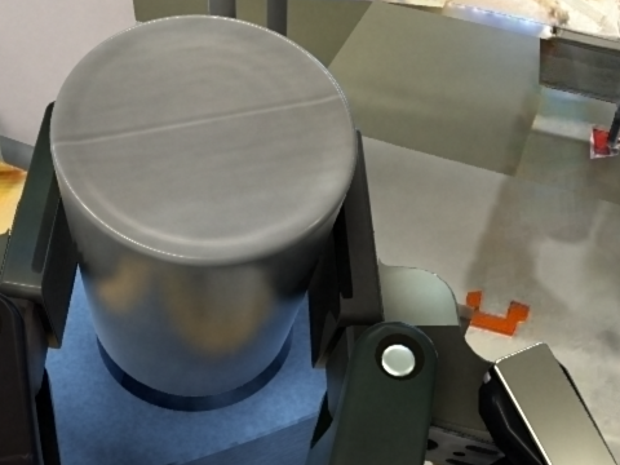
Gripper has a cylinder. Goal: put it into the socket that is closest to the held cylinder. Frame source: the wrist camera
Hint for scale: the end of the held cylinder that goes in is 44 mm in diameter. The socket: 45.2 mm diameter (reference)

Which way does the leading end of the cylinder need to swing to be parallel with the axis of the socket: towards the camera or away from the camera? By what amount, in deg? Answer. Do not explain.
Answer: towards, 14°
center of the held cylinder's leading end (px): [191, 300]
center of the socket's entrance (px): [193, 323]
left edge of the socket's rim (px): [94, 334]
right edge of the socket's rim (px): [292, 310]
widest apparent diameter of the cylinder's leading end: 202 px
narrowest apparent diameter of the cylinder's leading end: 182 px
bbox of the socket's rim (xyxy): [96, 250, 293, 410]
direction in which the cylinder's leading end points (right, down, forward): [-0.13, 0.67, 0.73]
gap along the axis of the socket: 9.4 mm
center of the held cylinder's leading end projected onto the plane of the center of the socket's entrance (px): [194, 324]
